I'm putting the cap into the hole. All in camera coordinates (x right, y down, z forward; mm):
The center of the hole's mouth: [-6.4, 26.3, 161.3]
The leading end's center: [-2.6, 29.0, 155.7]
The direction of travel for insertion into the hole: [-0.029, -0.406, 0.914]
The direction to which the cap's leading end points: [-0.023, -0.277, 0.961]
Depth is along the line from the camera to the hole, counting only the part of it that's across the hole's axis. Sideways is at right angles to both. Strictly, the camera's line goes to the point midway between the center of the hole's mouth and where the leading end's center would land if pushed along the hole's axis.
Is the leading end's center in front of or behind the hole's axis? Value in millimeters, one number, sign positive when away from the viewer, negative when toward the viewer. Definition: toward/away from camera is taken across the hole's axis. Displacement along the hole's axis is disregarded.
0.1
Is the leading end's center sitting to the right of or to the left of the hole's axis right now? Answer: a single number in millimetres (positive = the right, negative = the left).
3.7
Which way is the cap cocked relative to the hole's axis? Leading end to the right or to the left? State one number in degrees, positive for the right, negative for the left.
0
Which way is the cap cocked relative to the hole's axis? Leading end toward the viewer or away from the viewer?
Away
